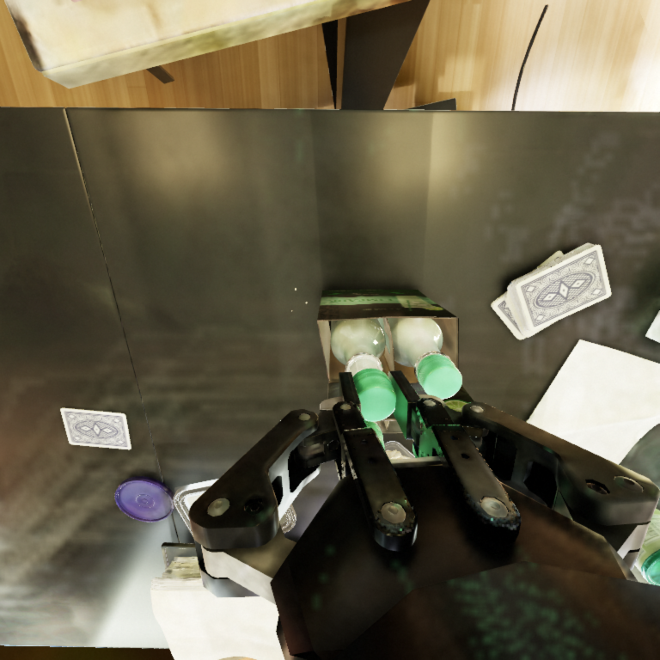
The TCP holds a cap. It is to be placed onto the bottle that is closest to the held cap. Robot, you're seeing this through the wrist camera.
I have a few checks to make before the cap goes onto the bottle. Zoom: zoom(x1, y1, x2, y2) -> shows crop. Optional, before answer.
zoom(320, 320, 420, 420)
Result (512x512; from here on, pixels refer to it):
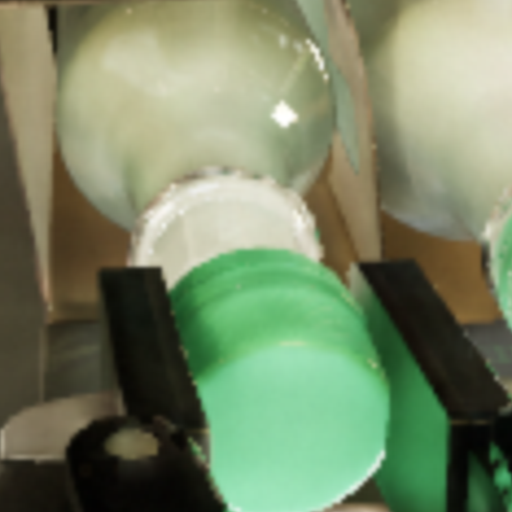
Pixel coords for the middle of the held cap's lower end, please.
(252, 335)
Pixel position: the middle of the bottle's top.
(236, 318)
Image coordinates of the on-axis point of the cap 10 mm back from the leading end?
(268, 387)
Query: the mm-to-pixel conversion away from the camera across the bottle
6.7
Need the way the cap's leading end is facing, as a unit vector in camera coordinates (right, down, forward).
[-0.05, -0.41, 0.91]
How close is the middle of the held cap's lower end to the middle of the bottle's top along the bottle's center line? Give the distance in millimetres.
13.3 mm
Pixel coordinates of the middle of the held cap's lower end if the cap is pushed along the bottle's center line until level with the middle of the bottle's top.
(240, 280)
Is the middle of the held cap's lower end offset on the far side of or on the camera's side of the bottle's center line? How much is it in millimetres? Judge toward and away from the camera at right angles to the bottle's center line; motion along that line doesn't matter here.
5.5 mm to the camera's side
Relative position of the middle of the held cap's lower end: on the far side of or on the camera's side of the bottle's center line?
camera's side
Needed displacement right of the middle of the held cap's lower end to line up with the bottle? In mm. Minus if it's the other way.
-1.5
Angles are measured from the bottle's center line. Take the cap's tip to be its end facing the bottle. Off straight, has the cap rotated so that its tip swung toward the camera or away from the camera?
Toward the camera
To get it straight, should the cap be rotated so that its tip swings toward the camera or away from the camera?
Away from the camera
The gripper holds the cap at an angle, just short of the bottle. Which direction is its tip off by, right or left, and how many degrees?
Left, 2.7 degrees
